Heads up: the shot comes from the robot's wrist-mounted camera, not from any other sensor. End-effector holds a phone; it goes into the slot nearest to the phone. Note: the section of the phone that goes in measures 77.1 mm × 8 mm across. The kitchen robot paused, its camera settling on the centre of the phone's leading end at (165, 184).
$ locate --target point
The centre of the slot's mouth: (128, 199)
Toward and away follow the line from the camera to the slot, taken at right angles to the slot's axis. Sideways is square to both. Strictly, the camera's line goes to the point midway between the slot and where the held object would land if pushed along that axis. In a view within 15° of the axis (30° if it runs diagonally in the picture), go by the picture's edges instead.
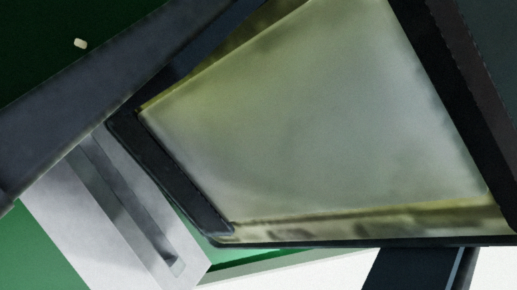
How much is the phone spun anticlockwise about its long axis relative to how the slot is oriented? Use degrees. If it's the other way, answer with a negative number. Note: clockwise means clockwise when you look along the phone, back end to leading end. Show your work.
Across its leading end, its midline runs from (106, 117) to (216, 241)
Matched to the slot, that would run from (117, 109) to (208, 251)
So it's rolled about 10° anticlockwise
Answer: +10
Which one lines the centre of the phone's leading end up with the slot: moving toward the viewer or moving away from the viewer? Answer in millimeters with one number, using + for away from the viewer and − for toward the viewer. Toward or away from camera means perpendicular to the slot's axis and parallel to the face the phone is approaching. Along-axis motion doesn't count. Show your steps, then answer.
Leading end at (165, 184), slot at (128, 199)
Gap along the axis ≈ 26.7 mm
Pushed straight in, it lands at (131, 201)
Its miss has a component of 1.6 px away from the viewer
Scale that way ≈ 1.66 px/mm
Offset = 1.6 / 1.66 = 1.0 mm
Answer: -1.0
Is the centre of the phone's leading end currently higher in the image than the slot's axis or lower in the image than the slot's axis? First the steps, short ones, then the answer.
Leading end at (165, 184), slot at (128, 199)
Gap along the axis ≈ 26.7 mm
Pushed straight in, it lands at (131, 201)
Its miss has a component of 3.1 px toward the bottom of the picture
Scale that way ≈ 2.08 px/mm
Offset = 3.1 / 2.08 = 1.5 mm
Answer: lower
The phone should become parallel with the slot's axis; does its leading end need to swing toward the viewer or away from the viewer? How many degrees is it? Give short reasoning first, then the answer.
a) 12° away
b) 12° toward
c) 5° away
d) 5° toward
Leading end at (165, 184)
50 mm back along its center line: (244, 161)
If it were straight, that would be at (254, 137)
The difference has a component of 16.8 px toward the viewer
At about 1.68 px/mm, that's 16.8 / 1.68 = 10.0 mm
Its back end leans asin(10.0 / 50) = 12° that way, so its leading end points away from the viewer
Answer: b
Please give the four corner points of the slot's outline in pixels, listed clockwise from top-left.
(73, 135), (86, 128), (179, 257), (169, 268)
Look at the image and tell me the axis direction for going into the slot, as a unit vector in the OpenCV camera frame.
[-0.64, 0.30, 0.71]
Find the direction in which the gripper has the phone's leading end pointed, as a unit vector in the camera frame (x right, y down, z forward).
[-0.55, 0.13, 0.83]
